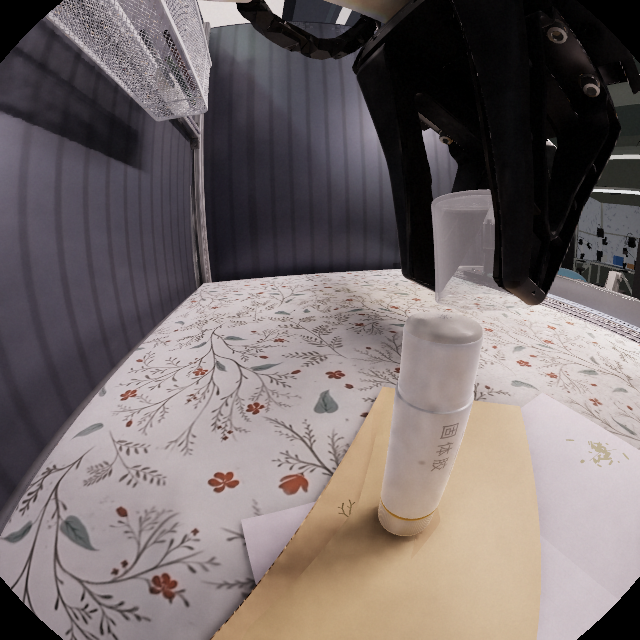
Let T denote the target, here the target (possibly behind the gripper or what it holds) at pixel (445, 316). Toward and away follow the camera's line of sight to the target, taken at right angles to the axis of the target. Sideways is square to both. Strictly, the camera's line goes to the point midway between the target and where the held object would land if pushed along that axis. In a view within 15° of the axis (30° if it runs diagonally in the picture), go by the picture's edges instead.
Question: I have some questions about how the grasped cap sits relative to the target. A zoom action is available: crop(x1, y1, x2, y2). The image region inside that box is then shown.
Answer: crop(390, 170, 600, 380)
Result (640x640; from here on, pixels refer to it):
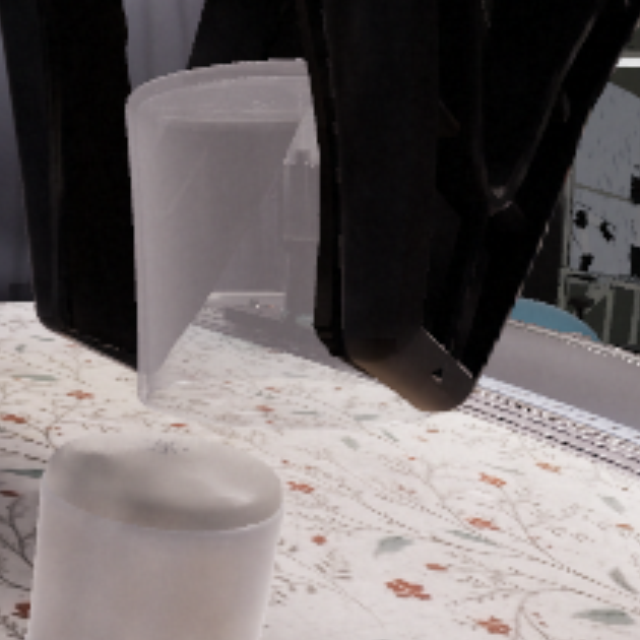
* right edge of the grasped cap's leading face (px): (435, 402)
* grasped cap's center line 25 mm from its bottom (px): (272, 93)
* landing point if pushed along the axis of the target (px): (278, 477)
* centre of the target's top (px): (167, 446)
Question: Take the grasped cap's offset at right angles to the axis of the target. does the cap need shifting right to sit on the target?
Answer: no
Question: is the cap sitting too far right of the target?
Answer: yes
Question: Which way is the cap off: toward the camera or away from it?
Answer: Toward the camera, 4.8 mm.
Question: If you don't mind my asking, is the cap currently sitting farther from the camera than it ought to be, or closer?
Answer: closer
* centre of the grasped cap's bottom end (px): (288, 399)
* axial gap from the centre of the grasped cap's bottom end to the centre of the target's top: 6.8 mm
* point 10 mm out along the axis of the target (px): (176, 338)
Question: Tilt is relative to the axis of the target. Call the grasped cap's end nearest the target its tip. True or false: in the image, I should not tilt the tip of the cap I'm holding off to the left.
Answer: False
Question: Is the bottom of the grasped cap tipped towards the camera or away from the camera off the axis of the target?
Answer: towards
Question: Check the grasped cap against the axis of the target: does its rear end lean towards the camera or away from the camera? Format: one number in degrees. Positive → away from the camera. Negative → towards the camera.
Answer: 3
